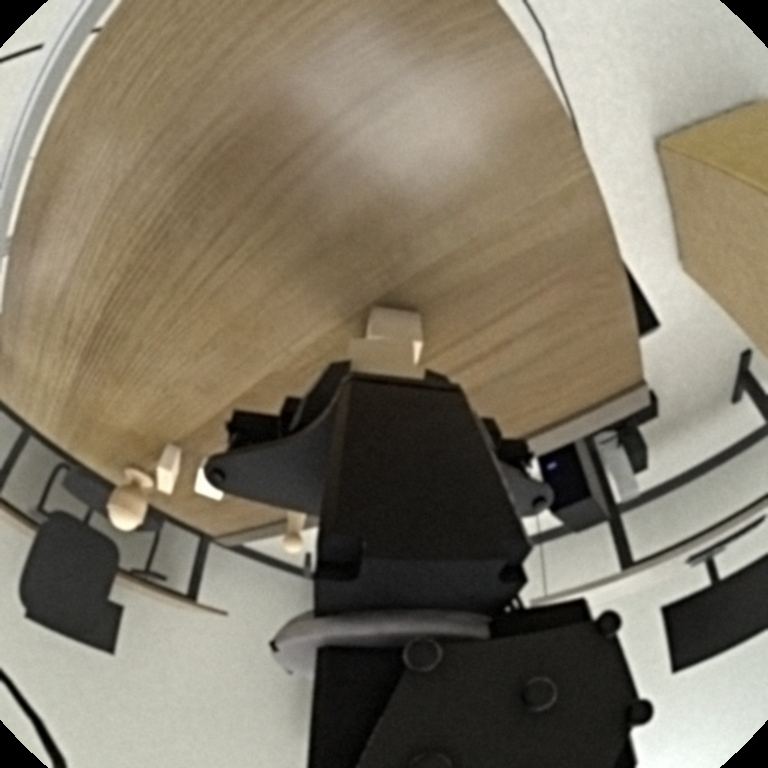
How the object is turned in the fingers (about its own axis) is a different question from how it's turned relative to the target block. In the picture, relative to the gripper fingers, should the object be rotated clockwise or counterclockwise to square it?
It should be rotated clockwise.
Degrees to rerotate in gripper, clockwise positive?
+10°
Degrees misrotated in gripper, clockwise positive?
-10°
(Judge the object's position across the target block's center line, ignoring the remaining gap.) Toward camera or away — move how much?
16.9 mm away from the camera.
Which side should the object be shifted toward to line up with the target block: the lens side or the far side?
the far side
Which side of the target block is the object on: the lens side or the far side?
the lens side
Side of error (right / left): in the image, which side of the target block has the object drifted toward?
Left
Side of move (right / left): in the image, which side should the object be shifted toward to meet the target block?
Right
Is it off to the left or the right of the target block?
left
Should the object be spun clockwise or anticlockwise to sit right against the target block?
clockwise
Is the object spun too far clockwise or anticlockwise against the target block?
anticlockwise
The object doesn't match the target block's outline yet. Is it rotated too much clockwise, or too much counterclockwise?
It's rotated too much counterclockwise.
